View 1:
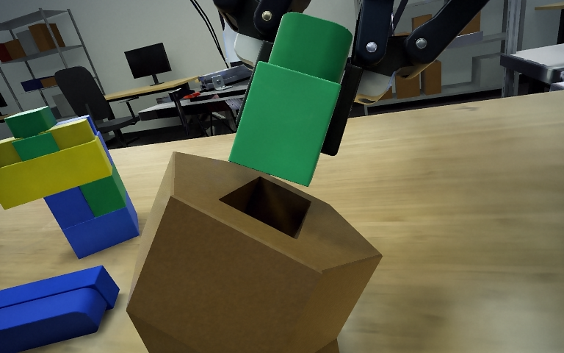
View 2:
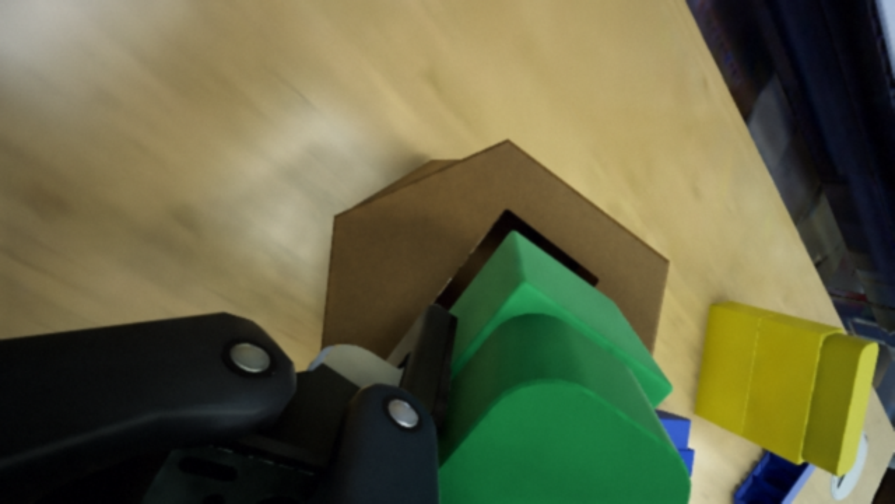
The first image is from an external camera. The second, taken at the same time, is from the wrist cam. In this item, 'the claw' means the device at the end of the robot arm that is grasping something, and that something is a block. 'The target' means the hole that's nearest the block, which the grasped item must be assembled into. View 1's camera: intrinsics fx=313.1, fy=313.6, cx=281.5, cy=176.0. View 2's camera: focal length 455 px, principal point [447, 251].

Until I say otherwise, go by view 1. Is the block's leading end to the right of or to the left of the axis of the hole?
left
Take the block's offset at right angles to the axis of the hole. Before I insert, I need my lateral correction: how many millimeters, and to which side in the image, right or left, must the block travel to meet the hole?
4.0 mm, right
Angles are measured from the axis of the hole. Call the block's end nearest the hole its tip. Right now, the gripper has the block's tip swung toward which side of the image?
Right
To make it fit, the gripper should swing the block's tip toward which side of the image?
Left
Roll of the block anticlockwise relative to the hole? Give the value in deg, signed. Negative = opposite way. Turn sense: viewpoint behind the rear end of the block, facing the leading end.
1
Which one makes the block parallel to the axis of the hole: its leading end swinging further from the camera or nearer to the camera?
further
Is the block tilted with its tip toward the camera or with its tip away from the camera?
It's tilted 7° with its tip toward the camera.
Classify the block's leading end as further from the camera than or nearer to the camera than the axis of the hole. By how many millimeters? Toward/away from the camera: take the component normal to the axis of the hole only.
further, 2.2 mm
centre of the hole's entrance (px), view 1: [274, 200]
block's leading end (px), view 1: [278, 171]
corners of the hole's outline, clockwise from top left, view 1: [217, 199], [260, 176], [311, 201], [297, 239]
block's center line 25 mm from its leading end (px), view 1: [294, 119]
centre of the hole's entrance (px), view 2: [481, 332]
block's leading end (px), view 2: [486, 360]
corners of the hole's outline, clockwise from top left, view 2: [505, 207], [600, 279], [458, 449], [372, 379]
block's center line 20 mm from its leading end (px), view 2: [485, 405]
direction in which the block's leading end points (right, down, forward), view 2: [0.10, -0.26, 0.96]
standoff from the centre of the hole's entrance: 12.7 mm
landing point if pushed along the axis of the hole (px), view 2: [488, 345]
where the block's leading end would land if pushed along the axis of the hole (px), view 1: [267, 196]
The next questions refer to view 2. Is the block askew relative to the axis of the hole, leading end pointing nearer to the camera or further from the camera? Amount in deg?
nearer, 9°
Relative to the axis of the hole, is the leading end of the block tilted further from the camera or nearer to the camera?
nearer
